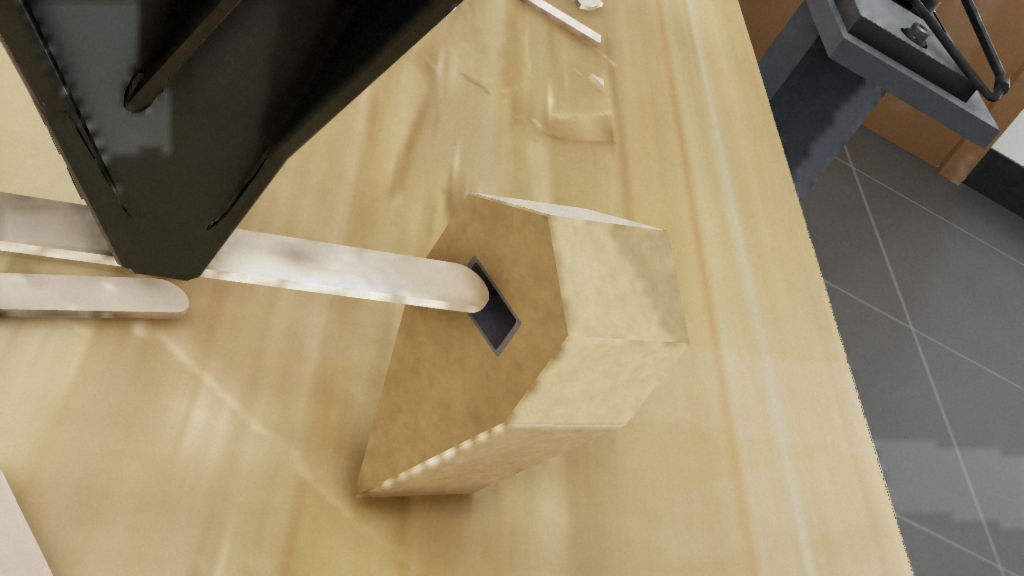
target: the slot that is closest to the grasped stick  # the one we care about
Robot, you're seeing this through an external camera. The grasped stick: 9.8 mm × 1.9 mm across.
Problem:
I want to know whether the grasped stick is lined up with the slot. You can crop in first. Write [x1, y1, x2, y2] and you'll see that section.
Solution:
[280, 170, 560, 450]
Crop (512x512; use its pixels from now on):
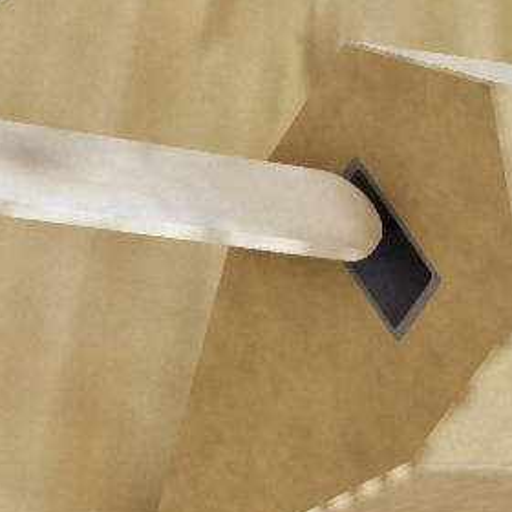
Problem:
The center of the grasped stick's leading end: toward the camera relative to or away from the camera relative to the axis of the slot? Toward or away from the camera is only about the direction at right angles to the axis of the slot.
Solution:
Toward
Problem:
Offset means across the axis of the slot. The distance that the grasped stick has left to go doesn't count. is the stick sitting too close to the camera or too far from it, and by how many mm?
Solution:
too close to the camera, 2.7 mm
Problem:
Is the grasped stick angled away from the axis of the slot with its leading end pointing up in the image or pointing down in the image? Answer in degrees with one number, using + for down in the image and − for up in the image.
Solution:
+2.7
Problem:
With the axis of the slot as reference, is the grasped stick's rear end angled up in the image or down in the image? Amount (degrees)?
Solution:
Up, 2.7 degrees
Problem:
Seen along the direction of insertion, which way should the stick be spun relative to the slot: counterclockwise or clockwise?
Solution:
It should be spun counterclockwise.
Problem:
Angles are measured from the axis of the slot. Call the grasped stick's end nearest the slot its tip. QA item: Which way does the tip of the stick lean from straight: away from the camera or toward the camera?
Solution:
The tip leans 5.4° toward the camera.
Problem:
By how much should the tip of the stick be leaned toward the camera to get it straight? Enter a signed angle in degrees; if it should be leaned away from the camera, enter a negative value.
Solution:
-5.4°
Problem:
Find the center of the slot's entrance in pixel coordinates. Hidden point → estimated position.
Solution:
(376, 248)
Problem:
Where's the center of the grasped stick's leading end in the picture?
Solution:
(374, 221)
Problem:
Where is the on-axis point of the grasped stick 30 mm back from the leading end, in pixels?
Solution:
(102, 181)
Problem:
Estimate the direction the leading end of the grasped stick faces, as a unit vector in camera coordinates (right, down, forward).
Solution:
[0.77, 0.12, 0.62]
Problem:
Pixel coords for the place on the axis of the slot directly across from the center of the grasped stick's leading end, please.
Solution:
(352, 246)
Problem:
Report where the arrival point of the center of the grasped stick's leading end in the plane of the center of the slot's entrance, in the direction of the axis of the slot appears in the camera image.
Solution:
(398, 223)
